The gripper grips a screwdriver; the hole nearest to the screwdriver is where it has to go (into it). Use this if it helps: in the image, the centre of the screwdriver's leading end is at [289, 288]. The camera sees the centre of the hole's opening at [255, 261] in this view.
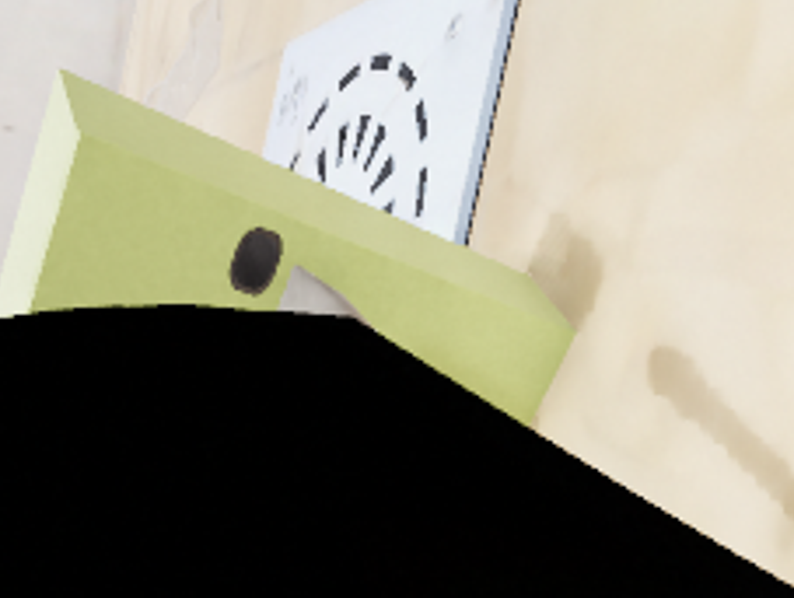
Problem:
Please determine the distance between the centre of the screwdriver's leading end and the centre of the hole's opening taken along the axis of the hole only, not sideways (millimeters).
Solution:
24.4
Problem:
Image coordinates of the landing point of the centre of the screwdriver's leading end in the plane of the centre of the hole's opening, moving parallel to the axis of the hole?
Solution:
[253, 218]
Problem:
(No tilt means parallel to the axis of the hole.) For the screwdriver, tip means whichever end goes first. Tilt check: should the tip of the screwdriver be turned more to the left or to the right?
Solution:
right
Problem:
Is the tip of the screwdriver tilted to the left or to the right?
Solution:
The tip is tilted to the left.
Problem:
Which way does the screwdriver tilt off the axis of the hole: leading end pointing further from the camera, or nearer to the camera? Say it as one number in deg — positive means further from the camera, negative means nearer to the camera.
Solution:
-5
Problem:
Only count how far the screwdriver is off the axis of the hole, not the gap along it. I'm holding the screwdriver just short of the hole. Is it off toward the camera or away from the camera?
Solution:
It's off toward the camera.
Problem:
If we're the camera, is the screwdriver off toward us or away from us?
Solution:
toward us
